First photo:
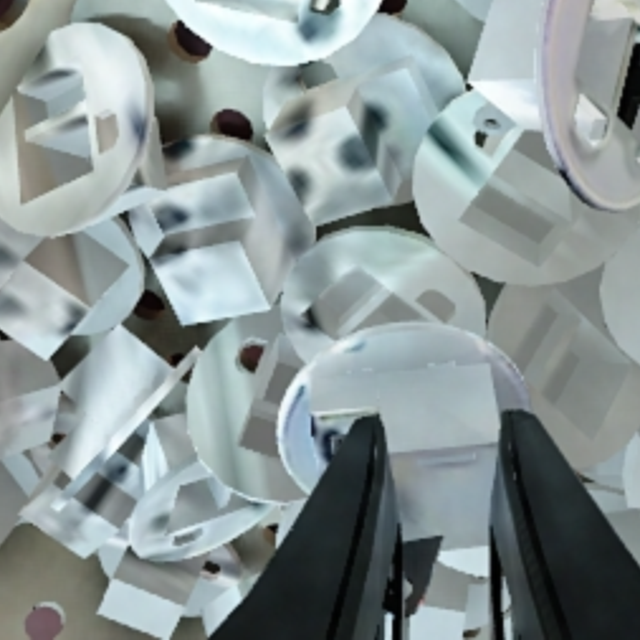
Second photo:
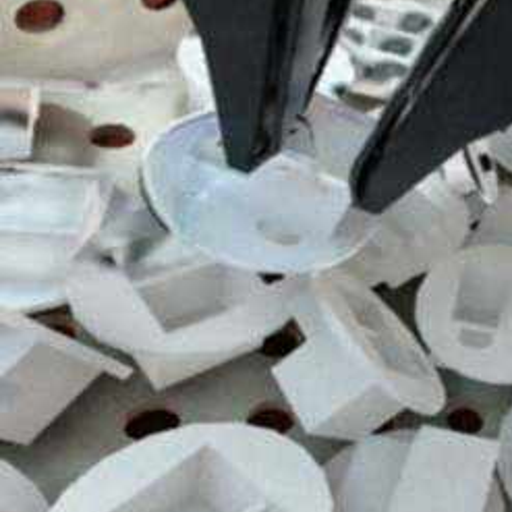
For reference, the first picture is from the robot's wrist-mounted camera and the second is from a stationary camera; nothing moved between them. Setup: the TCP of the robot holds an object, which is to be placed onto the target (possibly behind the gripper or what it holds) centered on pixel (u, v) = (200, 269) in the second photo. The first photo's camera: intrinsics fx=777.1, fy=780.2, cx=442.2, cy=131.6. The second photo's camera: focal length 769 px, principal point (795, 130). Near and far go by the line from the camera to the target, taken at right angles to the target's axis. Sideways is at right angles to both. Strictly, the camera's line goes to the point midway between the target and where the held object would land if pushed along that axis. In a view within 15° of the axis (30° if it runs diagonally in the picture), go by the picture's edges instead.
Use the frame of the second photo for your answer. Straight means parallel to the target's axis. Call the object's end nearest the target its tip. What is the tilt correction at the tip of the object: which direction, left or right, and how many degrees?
Right, 12°
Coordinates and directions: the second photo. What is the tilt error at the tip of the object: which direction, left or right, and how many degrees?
Left, 12°
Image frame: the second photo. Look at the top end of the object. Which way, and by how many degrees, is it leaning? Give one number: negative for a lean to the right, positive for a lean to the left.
-12°
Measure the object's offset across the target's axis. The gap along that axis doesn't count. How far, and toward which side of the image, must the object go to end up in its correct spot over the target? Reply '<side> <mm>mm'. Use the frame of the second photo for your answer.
left 7.2mm
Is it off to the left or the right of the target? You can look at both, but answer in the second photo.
right
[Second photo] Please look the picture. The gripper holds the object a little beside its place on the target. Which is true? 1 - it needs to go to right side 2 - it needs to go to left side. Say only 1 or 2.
2
